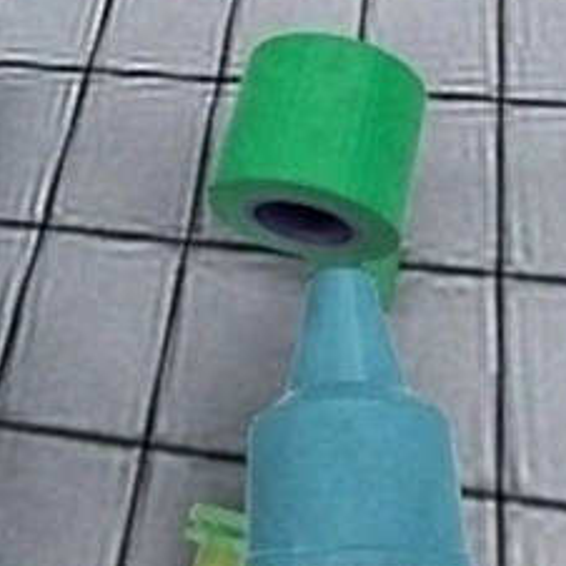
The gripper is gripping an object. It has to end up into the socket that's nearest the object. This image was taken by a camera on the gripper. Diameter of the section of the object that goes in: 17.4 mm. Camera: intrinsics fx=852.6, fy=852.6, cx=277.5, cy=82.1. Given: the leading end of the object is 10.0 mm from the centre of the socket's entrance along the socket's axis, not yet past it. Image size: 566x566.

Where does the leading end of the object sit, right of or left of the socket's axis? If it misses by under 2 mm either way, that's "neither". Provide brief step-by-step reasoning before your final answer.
Leading end at (341, 276), socket at (302, 223)
Gap along the axis ≈ 10.0 mm
Pushed straight in, it lands at (352, 225)
Its miss has a component of 49.0 px right
Scale that way ≈ 5.32 px/mm
Offset = 49.0 / 5.32 = 9.2 mm
Answer: right

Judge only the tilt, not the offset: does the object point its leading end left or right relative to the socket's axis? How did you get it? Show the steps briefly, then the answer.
Leading end at (341, 276)
30 mm back along its center line: (350, 456)
If it were straight, that would be at (304, 452)
The difference has a component of 45.2 px right
At about 6.24 px/mm, that's 45.2 / 6.24 = 7.2 mm
Its back end leans asin(7.2 / 30) = 14° that way, so its leading end points left
Answer: left

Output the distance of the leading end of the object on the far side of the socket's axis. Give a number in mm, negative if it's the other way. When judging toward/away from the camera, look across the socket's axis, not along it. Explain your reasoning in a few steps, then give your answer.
Leading end at (341, 276), socket at (302, 223)
Gap along the axis ≈ 10.0 mm
Pushed straight in, it lands at (352, 225)
Its miss has a component of 9.9 px towards the camera
Scale that way ≈ 1.9 px/mm
Offset = 9.9 / 1.9 = 5.2 mm
Answer: -5.2
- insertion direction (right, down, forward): [0.23, -0.84, 0.49]
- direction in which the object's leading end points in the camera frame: [-0.01, -0.84, 0.54]
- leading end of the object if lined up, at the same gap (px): (290, 273)
